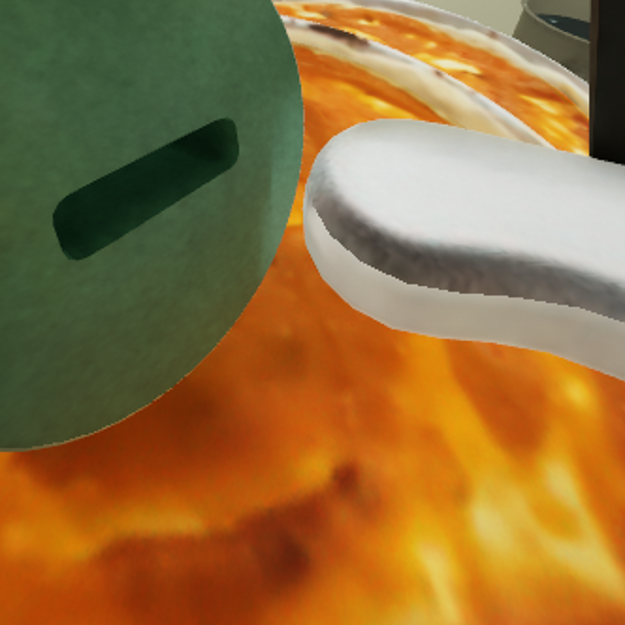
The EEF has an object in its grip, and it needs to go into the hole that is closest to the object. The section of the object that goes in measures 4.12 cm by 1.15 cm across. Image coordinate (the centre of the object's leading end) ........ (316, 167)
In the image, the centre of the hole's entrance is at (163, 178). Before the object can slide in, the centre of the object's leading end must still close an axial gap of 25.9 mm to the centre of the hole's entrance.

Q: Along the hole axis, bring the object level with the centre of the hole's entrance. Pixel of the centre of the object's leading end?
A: (211, 140)
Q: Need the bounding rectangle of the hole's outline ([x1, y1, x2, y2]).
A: [53, 117, 239, 260]
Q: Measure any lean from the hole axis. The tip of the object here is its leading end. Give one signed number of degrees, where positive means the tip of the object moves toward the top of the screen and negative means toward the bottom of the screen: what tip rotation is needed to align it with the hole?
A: -2
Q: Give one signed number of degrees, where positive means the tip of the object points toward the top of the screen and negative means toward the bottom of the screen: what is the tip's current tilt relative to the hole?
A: 2
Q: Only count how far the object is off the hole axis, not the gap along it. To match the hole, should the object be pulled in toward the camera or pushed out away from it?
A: Pulled in
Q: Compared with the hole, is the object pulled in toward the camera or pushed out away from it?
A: Pushed out
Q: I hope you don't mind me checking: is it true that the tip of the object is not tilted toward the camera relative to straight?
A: No
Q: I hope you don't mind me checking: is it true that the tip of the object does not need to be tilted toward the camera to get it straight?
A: Yes
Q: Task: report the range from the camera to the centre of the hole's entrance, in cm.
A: 8.1 cm
